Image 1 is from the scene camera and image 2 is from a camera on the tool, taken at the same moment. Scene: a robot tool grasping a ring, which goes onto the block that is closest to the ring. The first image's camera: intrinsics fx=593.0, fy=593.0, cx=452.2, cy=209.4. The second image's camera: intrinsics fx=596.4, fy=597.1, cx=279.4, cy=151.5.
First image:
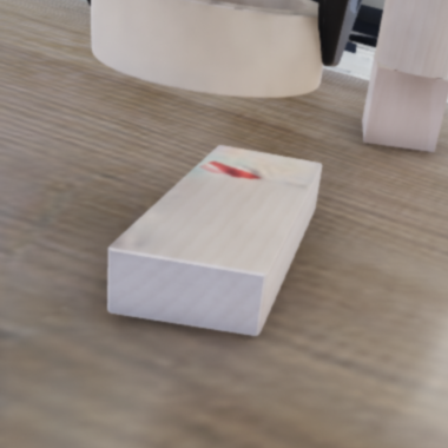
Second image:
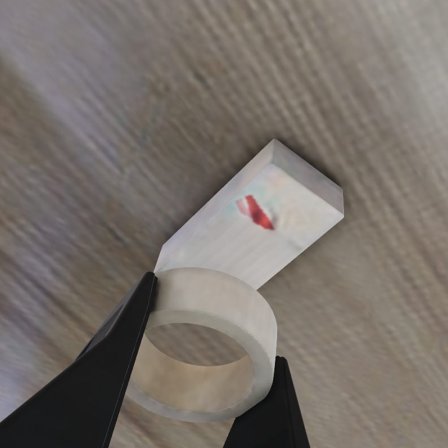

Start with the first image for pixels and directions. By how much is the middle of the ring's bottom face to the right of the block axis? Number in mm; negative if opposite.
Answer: -6.4
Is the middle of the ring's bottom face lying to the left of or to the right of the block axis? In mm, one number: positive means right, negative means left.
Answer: -6.4
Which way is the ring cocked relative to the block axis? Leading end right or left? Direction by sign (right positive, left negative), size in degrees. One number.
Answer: -1
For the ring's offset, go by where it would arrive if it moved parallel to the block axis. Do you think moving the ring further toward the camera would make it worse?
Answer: Yes
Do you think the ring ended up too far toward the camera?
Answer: Yes
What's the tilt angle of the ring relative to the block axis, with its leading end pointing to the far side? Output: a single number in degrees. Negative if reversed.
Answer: -1
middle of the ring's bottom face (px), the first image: (214, 65)
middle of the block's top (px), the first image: (237, 195)
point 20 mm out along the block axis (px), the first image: (244, 113)
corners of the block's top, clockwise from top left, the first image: (104, 246), (217, 142), (324, 162), (267, 274)
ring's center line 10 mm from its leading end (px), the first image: (217, 14)
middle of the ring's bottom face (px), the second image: (200, 324)
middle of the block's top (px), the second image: (243, 247)
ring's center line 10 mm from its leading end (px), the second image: (193, 354)
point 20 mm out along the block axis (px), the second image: (234, 293)
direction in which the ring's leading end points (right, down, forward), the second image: [0.06, -0.51, 0.86]
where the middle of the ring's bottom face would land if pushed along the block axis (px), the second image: (219, 251)
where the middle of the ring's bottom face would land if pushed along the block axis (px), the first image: (207, 203)
